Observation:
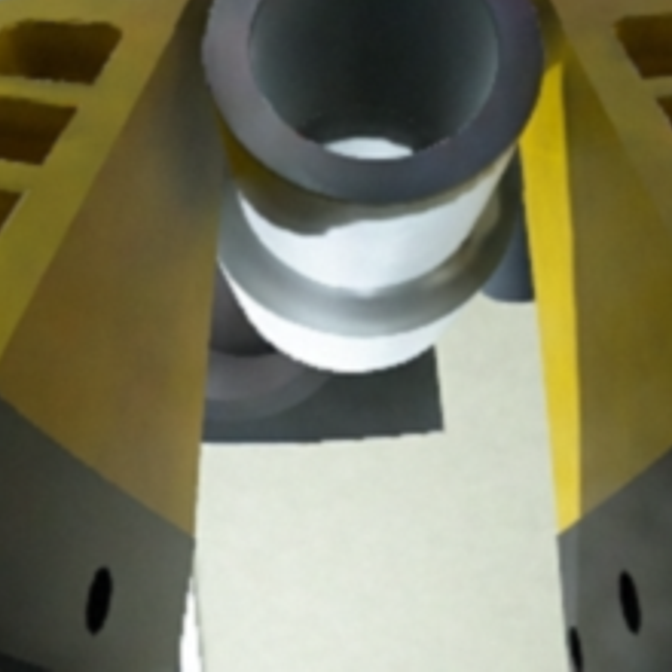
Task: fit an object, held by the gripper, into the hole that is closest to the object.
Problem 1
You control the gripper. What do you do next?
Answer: Tilt the object's back end 2° left and 22° toward the bottom of the picture, pivoting on its leading end. Move the object 24.7 mm left and 10.3 mm toward the bottom of the picture. Then slide it straight in.
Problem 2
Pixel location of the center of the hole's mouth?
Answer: x=216, y=297
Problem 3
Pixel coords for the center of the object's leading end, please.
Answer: x=352, y=258
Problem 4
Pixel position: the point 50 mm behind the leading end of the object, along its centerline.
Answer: x=362, y=167
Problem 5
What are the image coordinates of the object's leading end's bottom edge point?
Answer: x=353, y=372
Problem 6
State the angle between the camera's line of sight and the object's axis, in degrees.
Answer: 13°
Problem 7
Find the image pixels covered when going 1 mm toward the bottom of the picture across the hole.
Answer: 5.0
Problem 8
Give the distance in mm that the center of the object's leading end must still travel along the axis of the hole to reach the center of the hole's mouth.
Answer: Can't tell exactly when looking along the axis: roughly 1 to 20 mm. A look from the side would help.
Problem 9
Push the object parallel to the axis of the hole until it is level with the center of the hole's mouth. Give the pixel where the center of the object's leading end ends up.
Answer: x=353, y=250
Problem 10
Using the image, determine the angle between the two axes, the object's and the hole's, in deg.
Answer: 22°
